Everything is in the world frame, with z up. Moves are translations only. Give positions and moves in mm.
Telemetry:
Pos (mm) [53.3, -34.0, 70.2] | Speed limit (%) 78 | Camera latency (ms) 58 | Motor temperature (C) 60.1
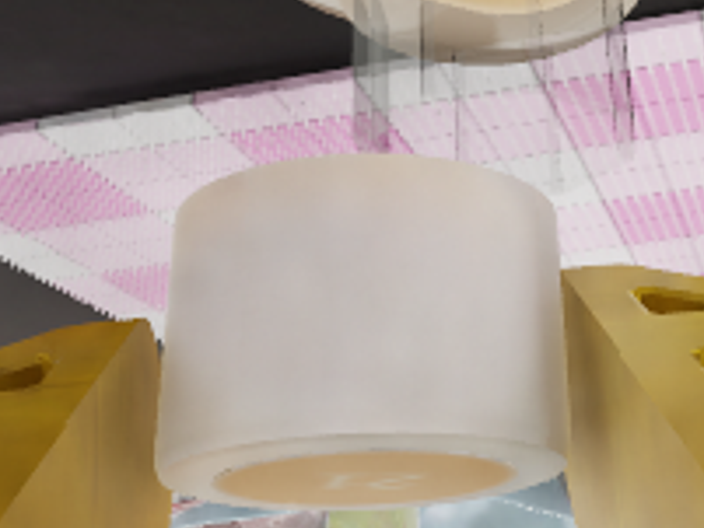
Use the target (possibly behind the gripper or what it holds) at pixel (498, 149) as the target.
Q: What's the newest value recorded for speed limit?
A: 78%
